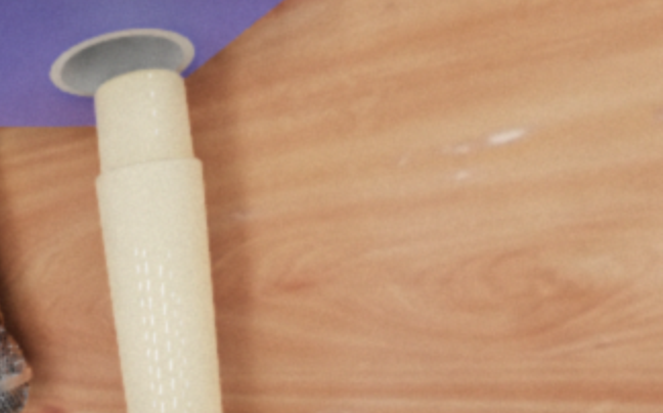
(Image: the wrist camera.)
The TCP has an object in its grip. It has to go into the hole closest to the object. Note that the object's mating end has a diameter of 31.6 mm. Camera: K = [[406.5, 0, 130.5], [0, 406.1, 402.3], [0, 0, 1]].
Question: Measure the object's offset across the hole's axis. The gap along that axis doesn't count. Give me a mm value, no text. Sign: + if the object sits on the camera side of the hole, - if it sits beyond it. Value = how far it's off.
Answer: -6.2

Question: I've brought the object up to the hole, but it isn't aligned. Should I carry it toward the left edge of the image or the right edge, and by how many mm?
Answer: The left edge, 3.8 mm

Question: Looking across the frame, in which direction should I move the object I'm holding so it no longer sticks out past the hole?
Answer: To the left.

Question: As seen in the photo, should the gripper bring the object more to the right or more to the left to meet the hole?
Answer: It should bring it more to the left.
